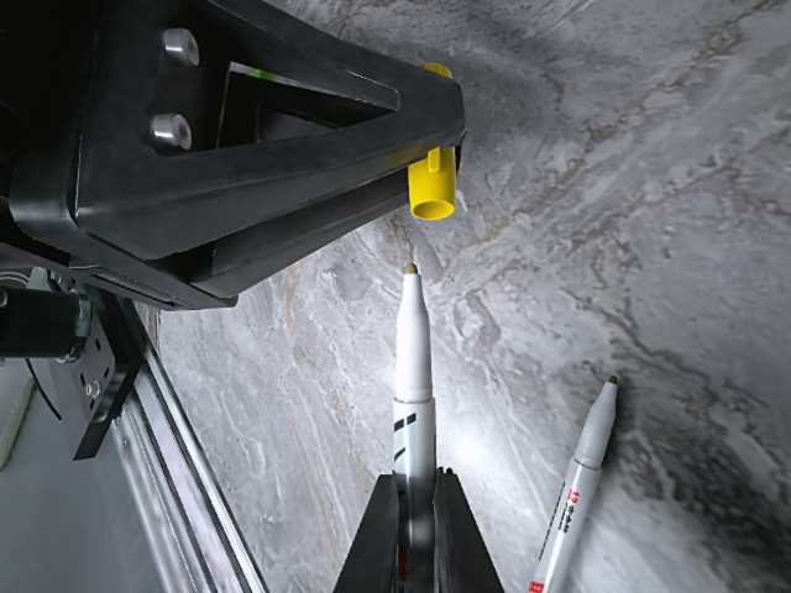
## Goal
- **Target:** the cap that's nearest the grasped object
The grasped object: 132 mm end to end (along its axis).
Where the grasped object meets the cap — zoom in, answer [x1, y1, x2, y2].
[290, 180, 500, 390]
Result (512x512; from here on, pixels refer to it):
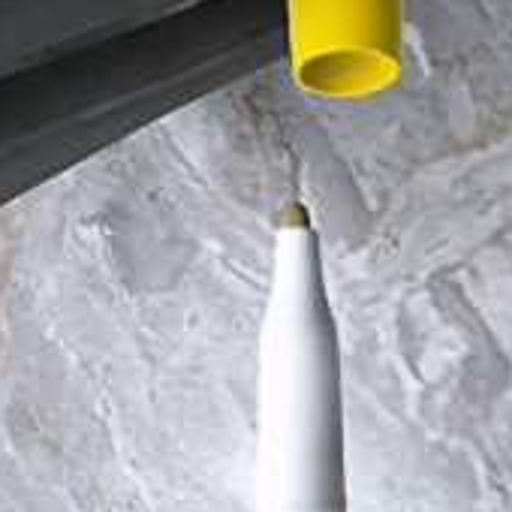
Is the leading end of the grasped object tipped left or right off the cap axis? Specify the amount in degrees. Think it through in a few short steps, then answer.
Leading end at [296, 201]
20 mm back along its center line: [300, 404]
If it were straight, that would be at [299, 404]
The difference has a component of 0.3 px left
At about 10.44 px/mm, that's 0.3 / 10.44 = 0.0 mm
Its back end leans asin(0.0 / 20) = 0° that way
Answer: 0°
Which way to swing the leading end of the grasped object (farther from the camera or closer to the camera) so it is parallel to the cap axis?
Farther
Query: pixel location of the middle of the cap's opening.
[346, 73]
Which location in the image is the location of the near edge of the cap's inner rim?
[347, 51]
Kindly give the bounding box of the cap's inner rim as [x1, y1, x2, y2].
[300, 51, 393, 94]
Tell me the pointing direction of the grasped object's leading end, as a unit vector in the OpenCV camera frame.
[-0.01, -1.00, 0.03]
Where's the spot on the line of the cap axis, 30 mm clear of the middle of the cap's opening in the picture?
[354, 364]
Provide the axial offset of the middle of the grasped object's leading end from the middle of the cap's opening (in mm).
13.7
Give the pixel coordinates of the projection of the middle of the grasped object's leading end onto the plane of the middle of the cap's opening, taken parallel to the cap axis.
[295, 74]
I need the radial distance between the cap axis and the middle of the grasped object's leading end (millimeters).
5.2
